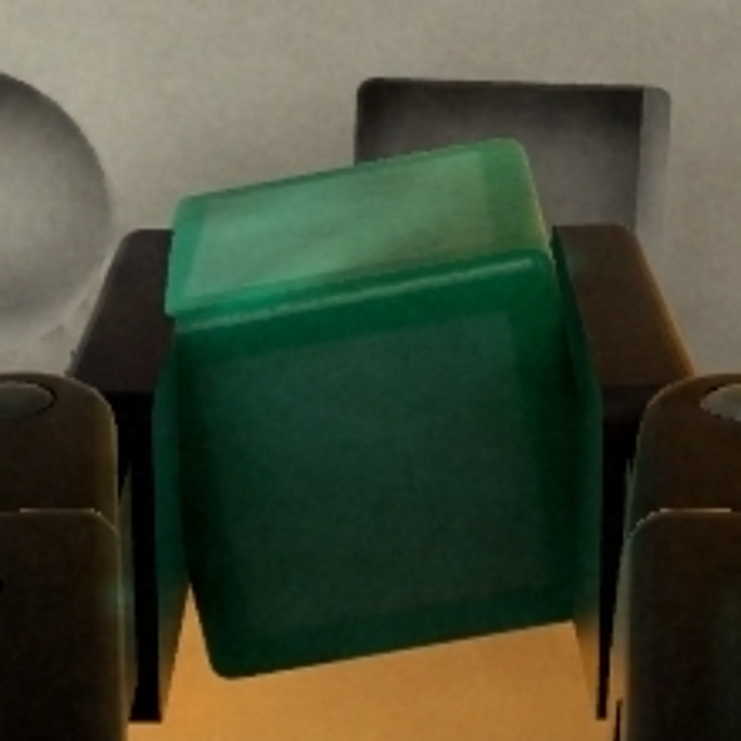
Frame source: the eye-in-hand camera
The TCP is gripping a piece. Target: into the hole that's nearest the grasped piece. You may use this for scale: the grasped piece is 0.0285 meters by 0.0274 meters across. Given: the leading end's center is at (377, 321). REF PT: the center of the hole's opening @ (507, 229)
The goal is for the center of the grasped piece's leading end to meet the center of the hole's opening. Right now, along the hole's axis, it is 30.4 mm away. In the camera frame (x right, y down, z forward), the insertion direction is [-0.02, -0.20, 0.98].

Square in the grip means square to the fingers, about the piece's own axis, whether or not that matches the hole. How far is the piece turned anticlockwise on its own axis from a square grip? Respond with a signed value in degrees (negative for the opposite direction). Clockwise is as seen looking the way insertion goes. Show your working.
Across its leading end, its midline runs from (205, 352) to (550, 290)
Square in the fingers, that would run from (201, 320) to (552, 323)
So it's rolled about 11° anticlockwise
Answer: 11
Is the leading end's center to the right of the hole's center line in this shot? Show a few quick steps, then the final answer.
Leading end at (377, 321), hole at (507, 229)
Gap along the axis ≈ 30.4 mm
Pushed straight in, it lands at (370, 229)
Its miss has a component of 137.1 px to the left
Scale that way ≈ 10.4 px/mm
Offset = 137.1 / 10.4 = 13.2 mm
Answer: no
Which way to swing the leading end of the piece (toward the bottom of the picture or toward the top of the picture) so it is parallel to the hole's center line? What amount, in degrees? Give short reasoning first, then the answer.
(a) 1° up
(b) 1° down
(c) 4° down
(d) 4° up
Leading end at (377, 321)
20 mm back along its center line: (376, 421)
If it were straight, that would be at (382, 403)
The difference has a component of 17.6 px toward the bottom of the picture
At about 13.28 px/mm, that's 17.6 / 13.28 = 1.3 mm
Its rear end leans asin(1.3 / 20) = 4° that way, so its leading end points toward the top of the picture
Answer: c
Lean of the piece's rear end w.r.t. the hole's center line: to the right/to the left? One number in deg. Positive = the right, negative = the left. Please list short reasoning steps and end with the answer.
Leading end at (377, 321)
20 mm back along its center line: (376, 421)
If it were straight, that would be at (382, 403)
The difference has a component of 5.7 px to the left
At about 13.96 px/mm, that's 5.7 / 13.96 = 0.4 mm
Its rear end leans asin(0.4 / 20) = 1° that way, so its leading end points to the right
Answer: -1
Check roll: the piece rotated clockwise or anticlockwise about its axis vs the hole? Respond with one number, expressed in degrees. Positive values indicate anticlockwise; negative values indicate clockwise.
13
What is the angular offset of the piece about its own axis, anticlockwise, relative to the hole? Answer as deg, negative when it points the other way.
13
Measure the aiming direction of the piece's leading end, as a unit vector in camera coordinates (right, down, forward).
[0.00, -0.27, 0.96]
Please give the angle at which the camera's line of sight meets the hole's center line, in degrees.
15
